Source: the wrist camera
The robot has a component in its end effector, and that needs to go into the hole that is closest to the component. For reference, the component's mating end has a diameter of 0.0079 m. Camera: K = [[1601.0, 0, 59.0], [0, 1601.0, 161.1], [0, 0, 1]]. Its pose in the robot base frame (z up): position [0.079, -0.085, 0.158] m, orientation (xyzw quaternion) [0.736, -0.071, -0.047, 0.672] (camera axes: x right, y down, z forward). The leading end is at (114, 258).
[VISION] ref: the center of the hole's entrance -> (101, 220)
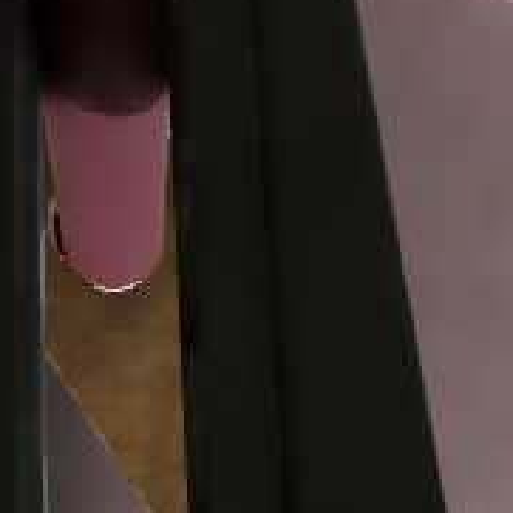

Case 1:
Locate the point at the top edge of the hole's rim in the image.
(101, 165)
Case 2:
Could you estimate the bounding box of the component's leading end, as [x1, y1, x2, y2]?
[75, 222, 152, 295]
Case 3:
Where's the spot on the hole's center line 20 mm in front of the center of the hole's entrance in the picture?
(100, 204)
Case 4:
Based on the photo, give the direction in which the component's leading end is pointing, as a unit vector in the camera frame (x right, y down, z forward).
[0.05, 0.35, 0.94]
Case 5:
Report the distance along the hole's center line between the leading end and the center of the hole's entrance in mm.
Can't tell exactly when looking along the axis: about 0 to 7 mm. A side view would settle it.
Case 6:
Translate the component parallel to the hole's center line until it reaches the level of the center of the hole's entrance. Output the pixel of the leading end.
(114, 259)
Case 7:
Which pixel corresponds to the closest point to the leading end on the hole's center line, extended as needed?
(101, 218)
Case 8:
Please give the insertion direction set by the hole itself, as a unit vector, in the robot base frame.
[-0.14, -0.99, 0.00]
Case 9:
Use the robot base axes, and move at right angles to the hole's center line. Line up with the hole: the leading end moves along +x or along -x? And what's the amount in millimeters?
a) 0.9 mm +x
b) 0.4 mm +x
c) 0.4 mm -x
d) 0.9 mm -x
d
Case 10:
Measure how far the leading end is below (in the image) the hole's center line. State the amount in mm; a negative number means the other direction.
3.3
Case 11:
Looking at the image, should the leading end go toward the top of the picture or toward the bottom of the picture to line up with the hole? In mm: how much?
3.3 mm up
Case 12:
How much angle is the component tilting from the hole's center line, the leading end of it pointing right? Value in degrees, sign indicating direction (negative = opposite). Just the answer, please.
1
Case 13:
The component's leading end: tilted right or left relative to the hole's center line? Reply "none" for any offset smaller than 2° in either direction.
none
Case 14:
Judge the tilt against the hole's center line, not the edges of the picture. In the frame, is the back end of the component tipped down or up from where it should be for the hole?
up
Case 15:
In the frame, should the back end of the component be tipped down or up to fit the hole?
down
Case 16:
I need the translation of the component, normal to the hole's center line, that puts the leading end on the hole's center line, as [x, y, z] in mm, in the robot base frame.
[-0.9, 0.1, -3.4]
